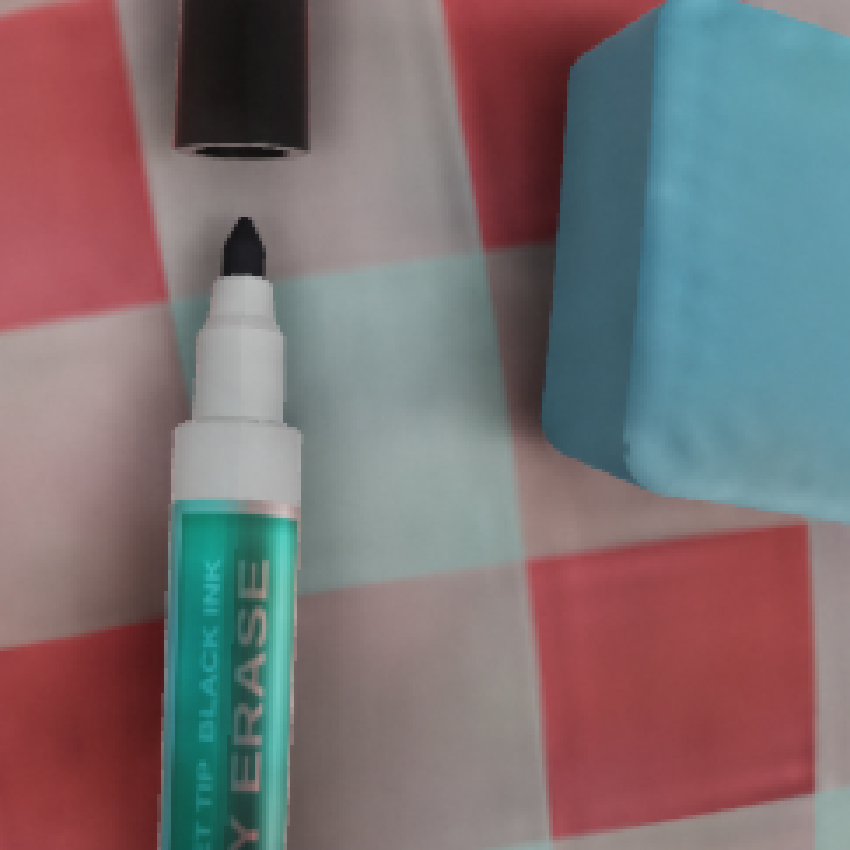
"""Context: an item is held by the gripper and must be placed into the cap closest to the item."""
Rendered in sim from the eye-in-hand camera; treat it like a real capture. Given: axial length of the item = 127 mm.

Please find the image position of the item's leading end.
(245, 218)

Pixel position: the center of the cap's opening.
(241, 152)

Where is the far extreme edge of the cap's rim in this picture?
(241, 157)

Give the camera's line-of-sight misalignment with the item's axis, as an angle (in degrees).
71.3 degrees

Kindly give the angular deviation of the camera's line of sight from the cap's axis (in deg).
82.6 degrees

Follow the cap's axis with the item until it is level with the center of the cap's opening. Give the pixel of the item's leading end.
(246, 155)

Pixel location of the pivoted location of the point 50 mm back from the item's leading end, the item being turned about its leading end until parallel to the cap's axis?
(233, 619)

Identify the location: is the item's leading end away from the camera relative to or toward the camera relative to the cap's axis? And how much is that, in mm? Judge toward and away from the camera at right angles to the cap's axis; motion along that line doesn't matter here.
Can't tell exactly from this view: probably between 7.0 mm toward and 7.0 mm away. A closer look or another angle would help.

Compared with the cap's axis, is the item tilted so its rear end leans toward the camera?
Yes

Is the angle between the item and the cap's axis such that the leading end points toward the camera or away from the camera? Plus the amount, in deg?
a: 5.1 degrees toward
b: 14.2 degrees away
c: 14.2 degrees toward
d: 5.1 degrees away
b

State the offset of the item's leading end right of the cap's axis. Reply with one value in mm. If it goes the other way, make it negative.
0.6
